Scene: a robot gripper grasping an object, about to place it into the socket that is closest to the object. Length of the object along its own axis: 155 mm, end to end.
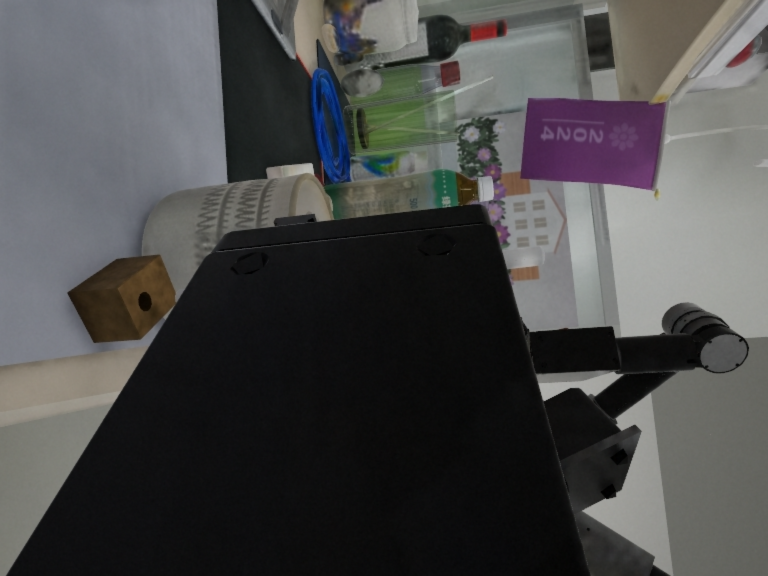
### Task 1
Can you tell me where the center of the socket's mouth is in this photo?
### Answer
[145, 301]
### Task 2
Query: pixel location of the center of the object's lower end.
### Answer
[178, 298]
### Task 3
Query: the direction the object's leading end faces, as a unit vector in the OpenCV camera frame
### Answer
[-0.99, 0.11, 0.10]
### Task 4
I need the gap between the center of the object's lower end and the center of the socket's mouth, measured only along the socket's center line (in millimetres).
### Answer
14.2
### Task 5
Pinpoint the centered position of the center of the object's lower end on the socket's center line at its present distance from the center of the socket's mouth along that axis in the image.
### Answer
[175, 299]
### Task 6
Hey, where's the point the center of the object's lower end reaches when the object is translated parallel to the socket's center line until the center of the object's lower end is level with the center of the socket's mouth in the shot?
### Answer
[149, 301]
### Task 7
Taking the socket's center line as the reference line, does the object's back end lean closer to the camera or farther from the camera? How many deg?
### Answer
2.8° farther
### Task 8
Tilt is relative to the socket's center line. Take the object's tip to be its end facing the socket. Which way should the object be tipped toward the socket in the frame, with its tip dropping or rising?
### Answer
rising
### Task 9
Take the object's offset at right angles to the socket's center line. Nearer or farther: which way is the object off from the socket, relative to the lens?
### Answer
Farther
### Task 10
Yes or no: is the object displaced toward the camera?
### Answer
No
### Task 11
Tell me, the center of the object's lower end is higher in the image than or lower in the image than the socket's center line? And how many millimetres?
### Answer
0.0 mm
